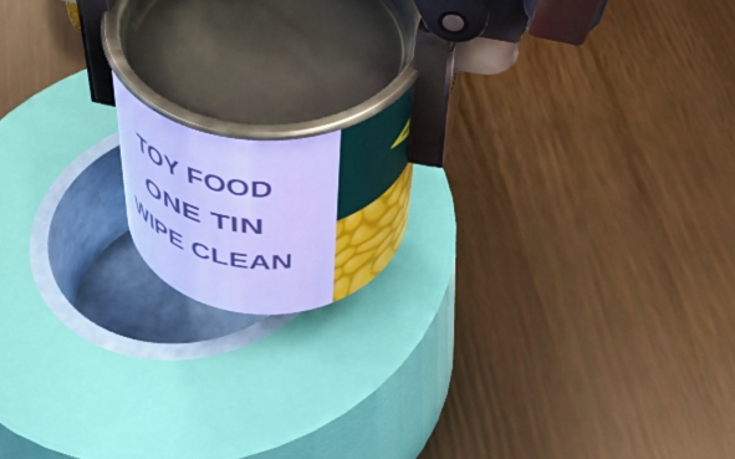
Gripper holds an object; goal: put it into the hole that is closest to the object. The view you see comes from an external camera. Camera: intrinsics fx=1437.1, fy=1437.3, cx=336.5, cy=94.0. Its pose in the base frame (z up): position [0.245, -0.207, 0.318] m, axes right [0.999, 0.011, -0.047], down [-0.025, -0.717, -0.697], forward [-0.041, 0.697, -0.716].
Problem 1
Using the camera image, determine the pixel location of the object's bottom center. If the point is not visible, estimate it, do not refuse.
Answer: [268, 203]
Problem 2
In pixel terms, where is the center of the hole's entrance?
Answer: [187, 226]
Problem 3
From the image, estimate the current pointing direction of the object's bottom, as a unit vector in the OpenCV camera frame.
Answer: [-0.03, 0.72, 0.70]
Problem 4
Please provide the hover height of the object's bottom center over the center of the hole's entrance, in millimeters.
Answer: 19.7 mm
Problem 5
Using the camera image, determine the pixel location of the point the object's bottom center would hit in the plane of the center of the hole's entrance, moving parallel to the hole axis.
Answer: [275, 256]
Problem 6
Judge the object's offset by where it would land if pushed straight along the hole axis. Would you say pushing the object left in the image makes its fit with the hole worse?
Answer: No
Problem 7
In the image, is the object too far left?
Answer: No
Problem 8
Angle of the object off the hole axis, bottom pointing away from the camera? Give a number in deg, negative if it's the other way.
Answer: -1
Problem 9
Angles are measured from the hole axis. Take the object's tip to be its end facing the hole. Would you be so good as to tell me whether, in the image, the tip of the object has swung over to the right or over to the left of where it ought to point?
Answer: It has swung 5° over to the left.
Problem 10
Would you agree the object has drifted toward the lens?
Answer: Yes
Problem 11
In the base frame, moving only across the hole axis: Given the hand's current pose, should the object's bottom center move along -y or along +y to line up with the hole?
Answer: +y
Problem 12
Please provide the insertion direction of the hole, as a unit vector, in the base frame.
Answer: [0.00, 0.00, -1.00]
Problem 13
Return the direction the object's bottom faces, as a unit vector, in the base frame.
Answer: [-0.08, -0.03, -1.00]
